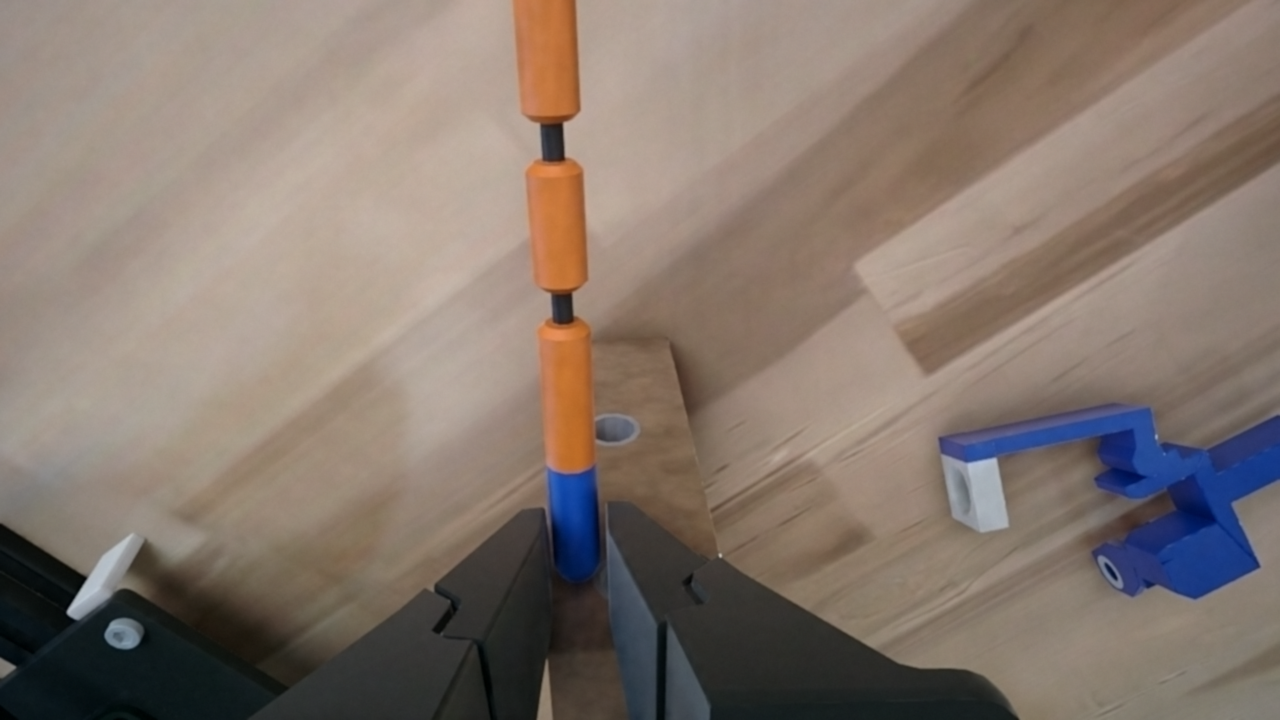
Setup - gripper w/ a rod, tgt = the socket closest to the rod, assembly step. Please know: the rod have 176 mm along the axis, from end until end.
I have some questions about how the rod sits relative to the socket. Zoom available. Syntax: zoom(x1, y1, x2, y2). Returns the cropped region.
zoom(430, 410, 710, 690)
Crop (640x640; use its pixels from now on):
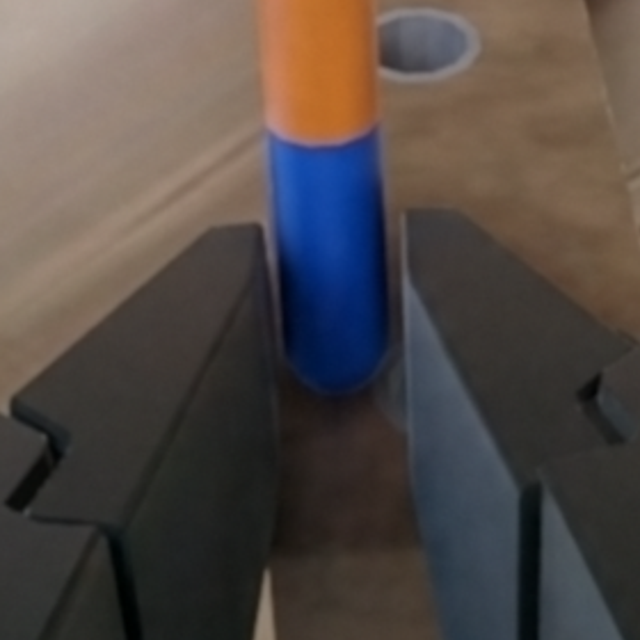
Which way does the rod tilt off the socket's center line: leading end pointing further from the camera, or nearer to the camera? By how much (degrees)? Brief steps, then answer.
Leading end at [339, 382]
20 mm back along its center line: [326, 160]
If it were straight, that would be at [327, 173]
The difference has a component of 13.8 px further from the camera
At about 8.79 px/mm, that's 13.8 / 8.79 = 1.6 mm
Its rear end leans asin(1.6 / 20) = 5° that way, so its leading end points nearer to the camera
So: Nearer, 5°
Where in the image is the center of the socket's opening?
[453, 383]
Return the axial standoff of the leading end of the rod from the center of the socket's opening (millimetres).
0.8 mm
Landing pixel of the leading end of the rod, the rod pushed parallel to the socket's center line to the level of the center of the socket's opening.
[339, 390]
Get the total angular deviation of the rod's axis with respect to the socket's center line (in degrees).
5°
